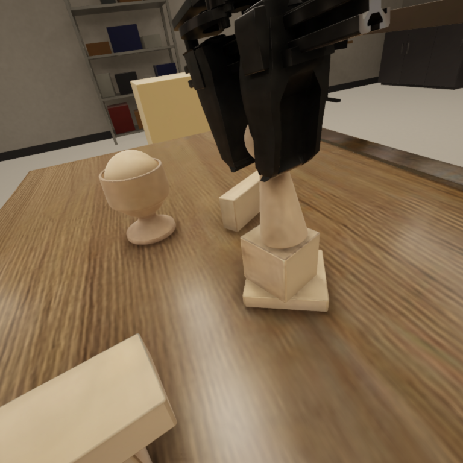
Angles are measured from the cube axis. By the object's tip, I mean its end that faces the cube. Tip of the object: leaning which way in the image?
Right
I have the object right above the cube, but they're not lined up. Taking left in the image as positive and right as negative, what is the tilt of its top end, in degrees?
6°
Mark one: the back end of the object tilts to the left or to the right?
left
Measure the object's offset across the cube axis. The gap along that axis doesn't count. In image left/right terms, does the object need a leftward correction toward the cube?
Yes
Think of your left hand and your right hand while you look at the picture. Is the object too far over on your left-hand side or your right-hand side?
It's too far over on the right-hand side.
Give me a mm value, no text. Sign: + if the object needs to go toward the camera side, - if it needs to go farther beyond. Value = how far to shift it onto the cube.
-3
